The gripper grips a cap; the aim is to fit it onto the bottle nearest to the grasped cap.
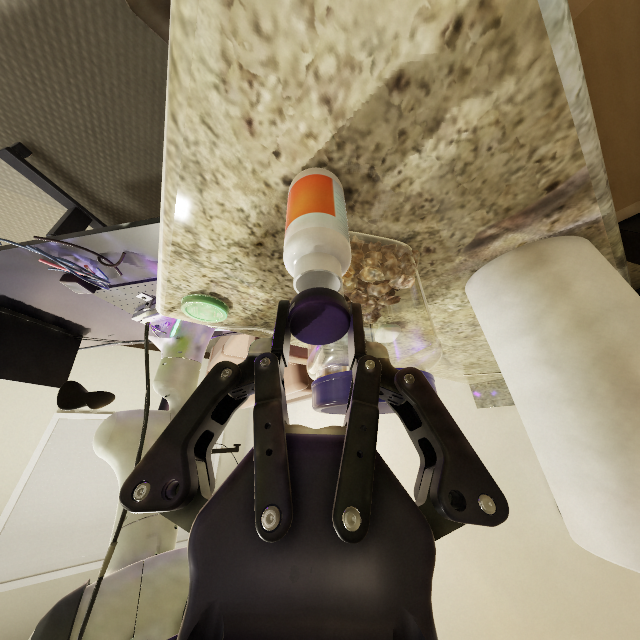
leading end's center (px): [318, 310]
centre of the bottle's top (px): [317, 285]
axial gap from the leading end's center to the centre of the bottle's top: 17 mm
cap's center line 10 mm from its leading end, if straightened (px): [318, 323]
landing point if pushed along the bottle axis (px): [318, 290]
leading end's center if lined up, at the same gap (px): [318, 306]
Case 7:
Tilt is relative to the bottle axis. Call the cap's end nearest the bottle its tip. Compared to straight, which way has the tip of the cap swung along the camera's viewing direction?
Away from the camera
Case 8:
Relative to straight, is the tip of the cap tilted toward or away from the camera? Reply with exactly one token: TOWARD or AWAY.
AWAY
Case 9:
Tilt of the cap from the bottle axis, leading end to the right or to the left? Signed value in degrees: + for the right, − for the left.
-1
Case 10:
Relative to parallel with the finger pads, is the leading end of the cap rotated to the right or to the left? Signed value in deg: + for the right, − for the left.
-3
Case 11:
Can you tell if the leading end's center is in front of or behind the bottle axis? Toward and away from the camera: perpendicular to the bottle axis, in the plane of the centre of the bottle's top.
behind
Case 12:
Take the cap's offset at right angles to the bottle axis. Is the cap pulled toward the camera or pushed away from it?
pushed
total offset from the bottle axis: 5 mm
